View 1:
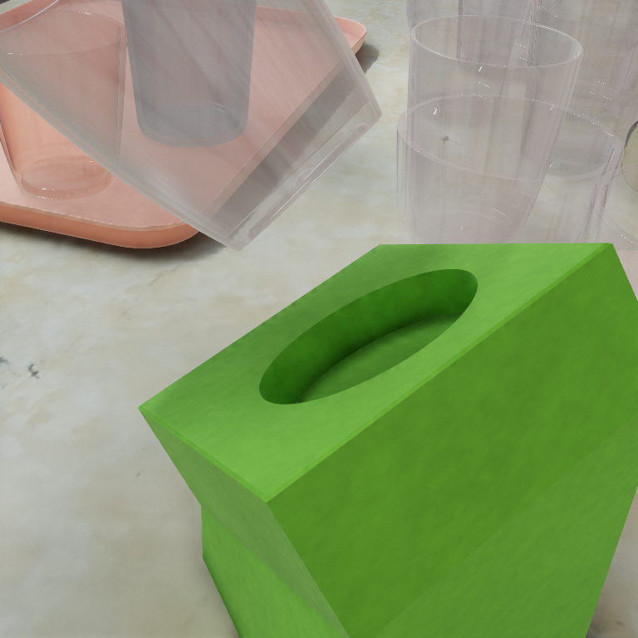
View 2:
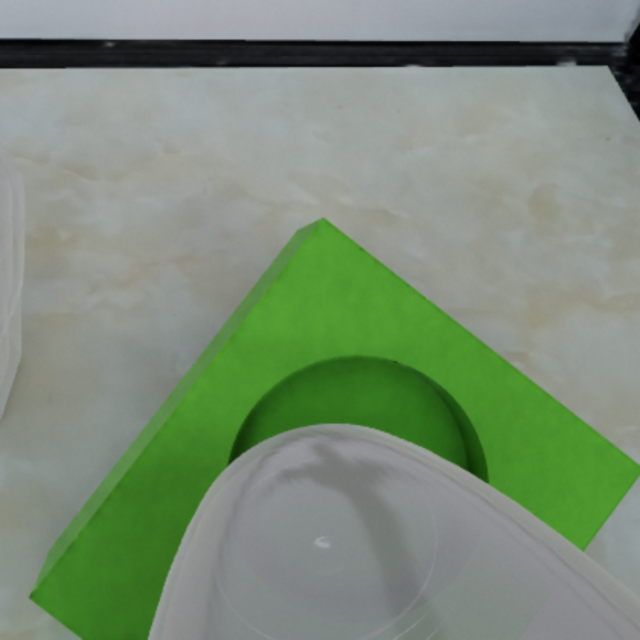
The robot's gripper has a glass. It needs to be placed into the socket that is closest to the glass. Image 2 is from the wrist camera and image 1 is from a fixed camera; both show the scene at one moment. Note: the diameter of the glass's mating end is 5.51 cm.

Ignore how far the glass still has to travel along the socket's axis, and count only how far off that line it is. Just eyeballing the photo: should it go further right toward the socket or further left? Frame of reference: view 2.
It should go further right.

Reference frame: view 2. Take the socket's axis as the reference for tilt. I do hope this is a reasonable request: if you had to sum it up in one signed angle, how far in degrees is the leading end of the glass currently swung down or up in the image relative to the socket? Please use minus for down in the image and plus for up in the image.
+16°

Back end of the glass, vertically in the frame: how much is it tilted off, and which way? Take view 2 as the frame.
16°, down

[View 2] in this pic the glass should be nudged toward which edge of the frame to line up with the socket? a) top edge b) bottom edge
a
